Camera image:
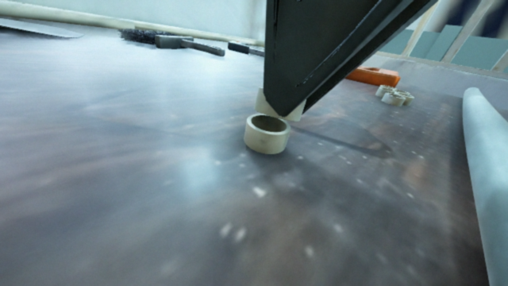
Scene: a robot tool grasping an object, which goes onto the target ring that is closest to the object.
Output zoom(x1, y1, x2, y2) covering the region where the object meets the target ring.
zoom(220, 70, 320, 170)
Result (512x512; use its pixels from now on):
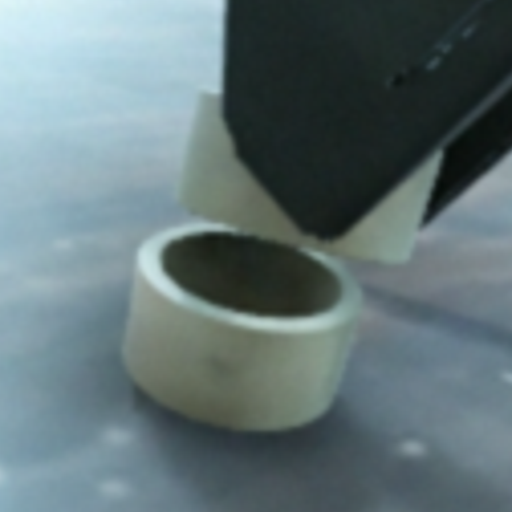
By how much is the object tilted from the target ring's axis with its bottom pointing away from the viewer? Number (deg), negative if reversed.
-15
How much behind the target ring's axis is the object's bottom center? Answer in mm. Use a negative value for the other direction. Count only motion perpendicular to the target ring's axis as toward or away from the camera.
-0.7
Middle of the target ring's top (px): (251,271)
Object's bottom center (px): (289,229)
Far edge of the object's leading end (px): (289,216)
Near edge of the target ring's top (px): (237,325)
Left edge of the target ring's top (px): (139,245)
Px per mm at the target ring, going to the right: 10.9
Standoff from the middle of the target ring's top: 5.1 mm
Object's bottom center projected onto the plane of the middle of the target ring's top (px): (276,280)
